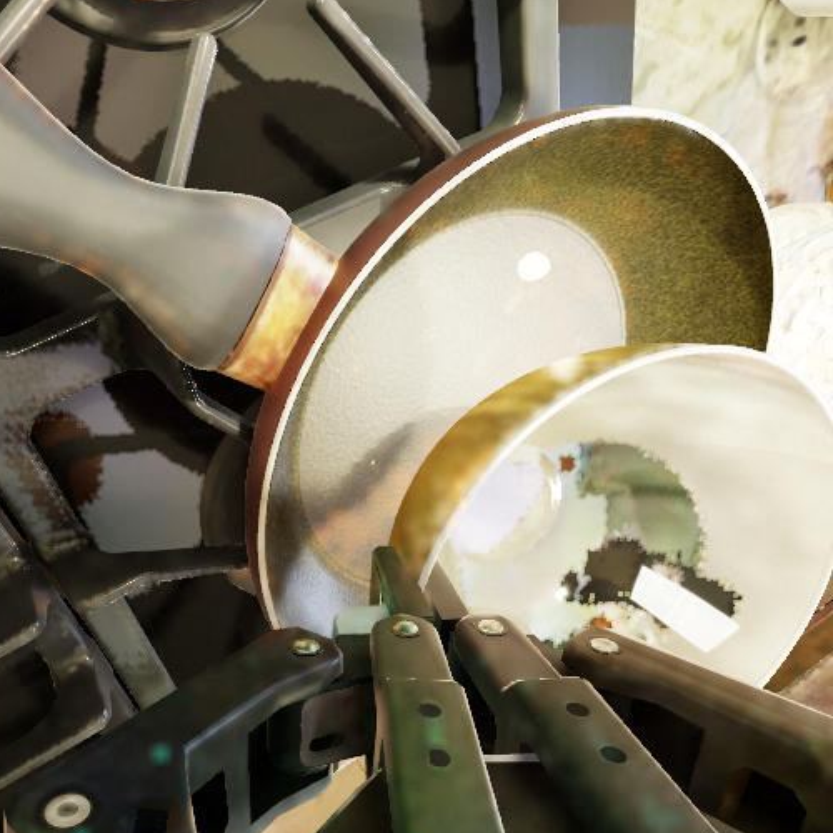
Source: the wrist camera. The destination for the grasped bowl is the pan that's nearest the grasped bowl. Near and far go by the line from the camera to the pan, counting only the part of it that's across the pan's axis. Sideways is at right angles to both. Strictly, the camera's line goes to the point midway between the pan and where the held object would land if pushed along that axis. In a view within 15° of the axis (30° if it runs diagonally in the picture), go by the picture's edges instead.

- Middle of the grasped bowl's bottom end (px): [504, 506]
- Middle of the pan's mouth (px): [544, 465]
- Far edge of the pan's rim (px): [661, 551]
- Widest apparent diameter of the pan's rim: 663 px
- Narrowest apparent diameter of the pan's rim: 400 px
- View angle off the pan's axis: 55°
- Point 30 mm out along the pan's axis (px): [618, 512]
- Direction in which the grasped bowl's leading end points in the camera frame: [-0.30, -0.39, 0.87]
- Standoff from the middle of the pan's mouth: 5.0 mm
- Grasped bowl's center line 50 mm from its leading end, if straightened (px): [635, 601]
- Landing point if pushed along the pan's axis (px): [493, 498]

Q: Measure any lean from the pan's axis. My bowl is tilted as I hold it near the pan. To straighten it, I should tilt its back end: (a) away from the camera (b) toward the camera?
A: a

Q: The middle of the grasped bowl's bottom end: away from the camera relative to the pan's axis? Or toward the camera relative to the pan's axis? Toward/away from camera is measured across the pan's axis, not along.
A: Toward

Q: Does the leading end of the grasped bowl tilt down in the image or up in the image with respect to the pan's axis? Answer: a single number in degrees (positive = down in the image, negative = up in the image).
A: 1

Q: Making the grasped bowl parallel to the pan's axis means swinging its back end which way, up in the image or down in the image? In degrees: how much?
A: Down, 1°
